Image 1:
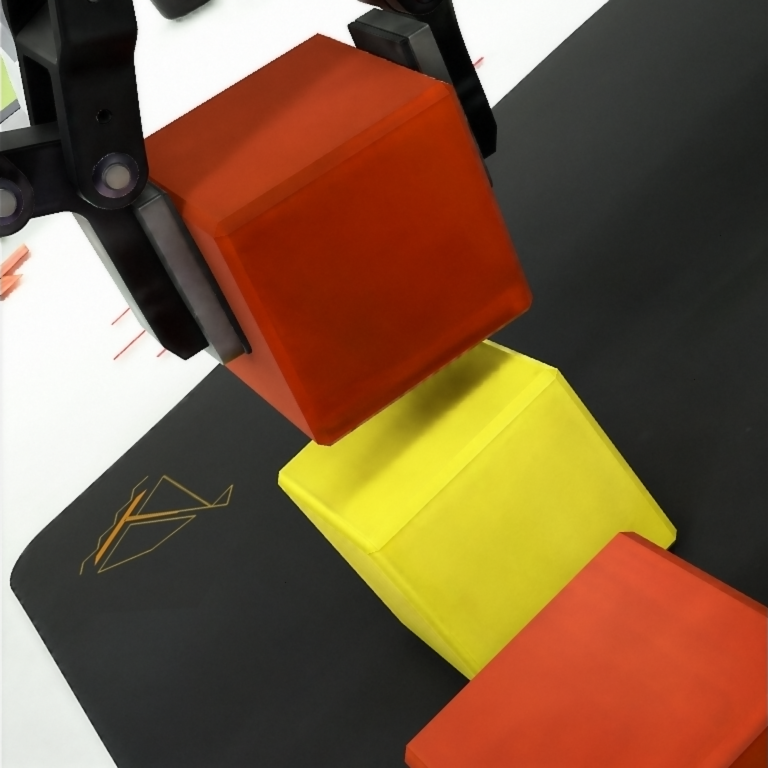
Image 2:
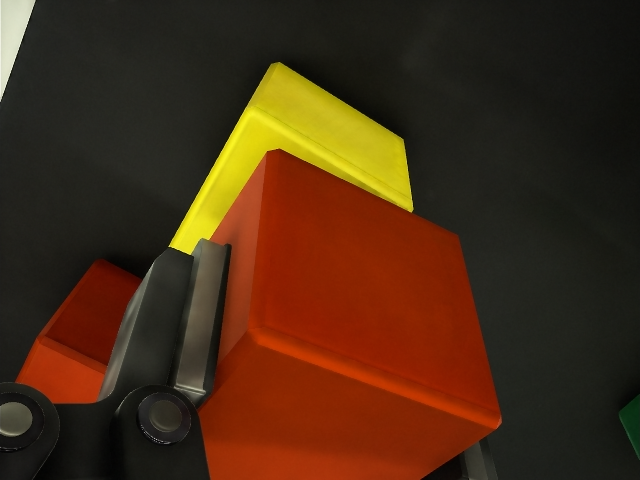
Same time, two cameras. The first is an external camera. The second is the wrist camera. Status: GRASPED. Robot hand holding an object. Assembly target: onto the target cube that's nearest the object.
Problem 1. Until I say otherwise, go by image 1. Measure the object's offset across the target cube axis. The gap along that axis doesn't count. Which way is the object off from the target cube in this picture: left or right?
right
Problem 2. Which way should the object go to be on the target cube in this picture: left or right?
left
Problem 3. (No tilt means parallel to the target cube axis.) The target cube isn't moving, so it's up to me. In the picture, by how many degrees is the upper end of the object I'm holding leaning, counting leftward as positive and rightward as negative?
-12°
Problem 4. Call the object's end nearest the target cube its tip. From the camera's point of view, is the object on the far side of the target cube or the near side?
The far side
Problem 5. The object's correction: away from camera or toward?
Toward the camera.
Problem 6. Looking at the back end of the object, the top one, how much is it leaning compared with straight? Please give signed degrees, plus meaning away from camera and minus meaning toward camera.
-8°
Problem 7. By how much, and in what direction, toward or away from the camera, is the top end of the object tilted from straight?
8° toward the camera
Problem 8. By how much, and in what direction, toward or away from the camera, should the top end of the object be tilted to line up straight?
8° away from the camera
